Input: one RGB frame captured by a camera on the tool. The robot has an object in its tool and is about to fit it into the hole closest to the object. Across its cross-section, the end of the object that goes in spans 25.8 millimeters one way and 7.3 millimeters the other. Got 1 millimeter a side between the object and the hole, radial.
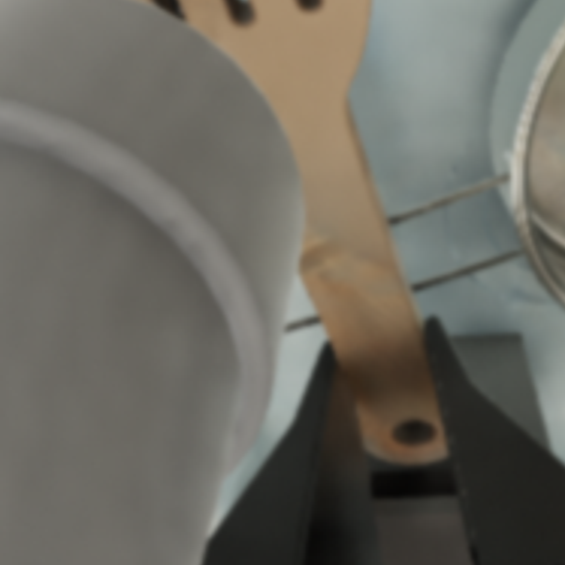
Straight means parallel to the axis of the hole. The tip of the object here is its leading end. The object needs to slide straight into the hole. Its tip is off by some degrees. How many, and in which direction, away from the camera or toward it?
16 degrees, away from the camera.
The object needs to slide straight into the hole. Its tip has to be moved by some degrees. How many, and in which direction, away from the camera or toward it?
16 degrees, toward the camera.
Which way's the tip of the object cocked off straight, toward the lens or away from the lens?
Away
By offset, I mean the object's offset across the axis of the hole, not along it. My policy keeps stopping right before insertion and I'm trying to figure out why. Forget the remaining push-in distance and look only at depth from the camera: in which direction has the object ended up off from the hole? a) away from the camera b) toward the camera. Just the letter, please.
a
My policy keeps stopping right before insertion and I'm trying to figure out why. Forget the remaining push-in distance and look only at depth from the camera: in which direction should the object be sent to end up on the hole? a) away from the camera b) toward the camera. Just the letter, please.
b
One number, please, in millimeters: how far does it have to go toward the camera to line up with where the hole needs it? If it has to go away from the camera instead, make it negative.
+4.8 mm
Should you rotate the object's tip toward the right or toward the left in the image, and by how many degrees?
Toward the left, 13°
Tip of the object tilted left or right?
Right
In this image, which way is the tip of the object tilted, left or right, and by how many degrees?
Right, 13 degrees
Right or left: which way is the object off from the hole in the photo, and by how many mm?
Left, 1.1 mm
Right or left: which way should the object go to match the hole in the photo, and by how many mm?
Right, 1.1 mm
